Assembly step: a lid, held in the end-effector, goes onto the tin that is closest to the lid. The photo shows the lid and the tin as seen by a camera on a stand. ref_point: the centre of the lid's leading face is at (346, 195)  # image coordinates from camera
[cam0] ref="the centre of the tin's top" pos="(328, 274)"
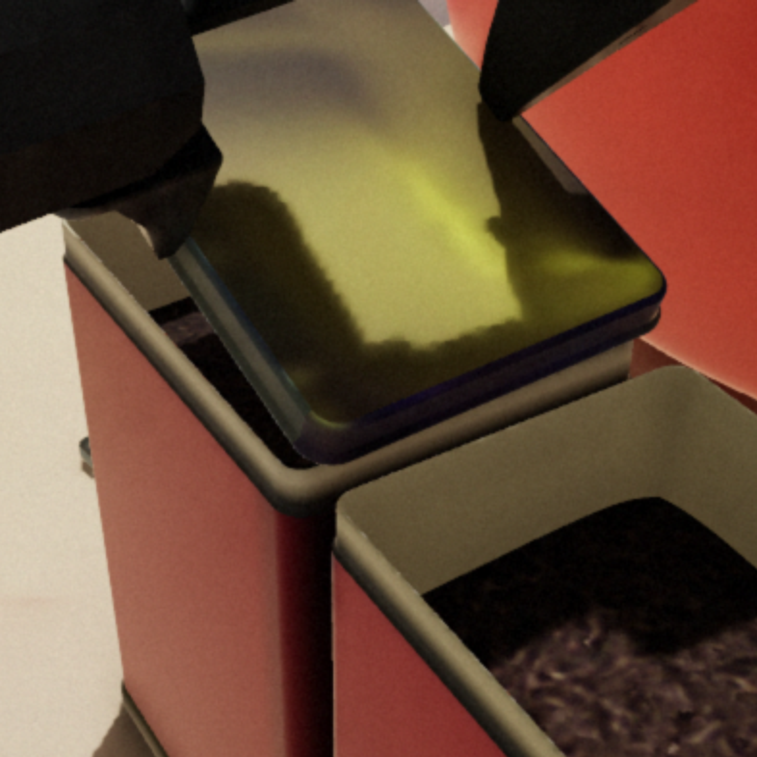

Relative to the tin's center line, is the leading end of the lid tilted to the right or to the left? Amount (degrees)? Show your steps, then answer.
Leading end at (346, 195)
10 mm back along its center line: (354, 163)
If it were straight, that would be at (346, 155)
The difference has a component of 7.0 px to the right
At about 4.48 px/mm, that's 7.0 / 4.48 = 1.6 mm
Its tail end leans asin(1.6 / 10) = 9° that way, so its leading end points to the left
So: left, 9 degrees
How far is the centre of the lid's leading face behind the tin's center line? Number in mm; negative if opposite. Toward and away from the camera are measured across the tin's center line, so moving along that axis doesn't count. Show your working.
Leading end at (346, 195), tin at (328, 274)
Gap along the axis ≈ 20.6 mm
Pushed straight on, it lands at (347, 272)
Its miss has a component of 2.4 px away from the viewer
Scale that way ≈ 2.24 px/mm
Offset = 2.4 / 2.24 = 1.1 mm
So: 1.1
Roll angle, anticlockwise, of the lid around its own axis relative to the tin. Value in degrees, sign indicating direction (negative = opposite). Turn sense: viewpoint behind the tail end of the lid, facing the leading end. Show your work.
Across its leading end, its midline runs from (162, 257) to (510, 139)
Matched to the tin, that would run from (158, 252) to (514, 144)
So it's rolled about 2° anticlockwise
So: 2
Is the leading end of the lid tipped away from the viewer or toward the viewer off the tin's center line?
away
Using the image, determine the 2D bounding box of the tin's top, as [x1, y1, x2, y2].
[51, 130, 647, 482]
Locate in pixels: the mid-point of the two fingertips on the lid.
(333, 174)
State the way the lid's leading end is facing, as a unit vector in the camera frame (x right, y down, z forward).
[-0.15, 0.58, 0.80]
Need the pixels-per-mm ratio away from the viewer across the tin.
2.2
